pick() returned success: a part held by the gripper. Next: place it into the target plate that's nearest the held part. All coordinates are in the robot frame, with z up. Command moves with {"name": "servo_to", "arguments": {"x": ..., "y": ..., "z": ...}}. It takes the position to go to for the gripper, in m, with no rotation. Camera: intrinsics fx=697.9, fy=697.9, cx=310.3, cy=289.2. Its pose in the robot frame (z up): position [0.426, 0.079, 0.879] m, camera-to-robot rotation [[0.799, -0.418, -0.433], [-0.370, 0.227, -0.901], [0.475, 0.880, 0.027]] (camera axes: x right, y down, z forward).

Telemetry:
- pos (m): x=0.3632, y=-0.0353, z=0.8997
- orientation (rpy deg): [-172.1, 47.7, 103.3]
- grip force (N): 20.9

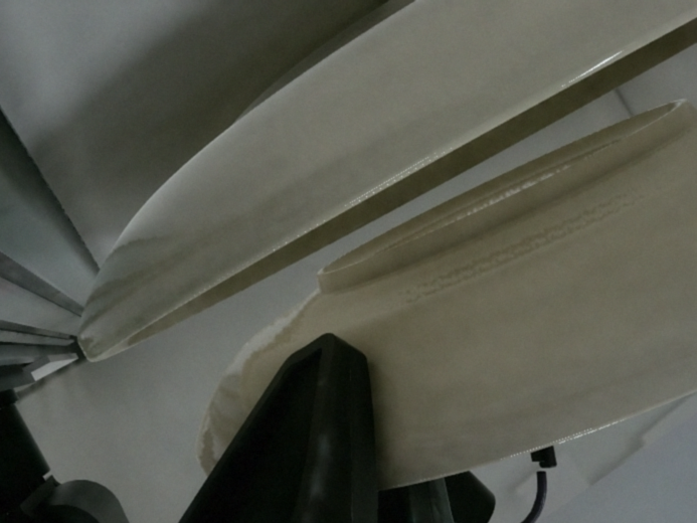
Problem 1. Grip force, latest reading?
20.9 N

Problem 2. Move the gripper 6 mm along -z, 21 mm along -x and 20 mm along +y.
{"name": "servo_to", "arguments": {"x": 0.3422, "y": -0.0153, "z": 0.8937}}
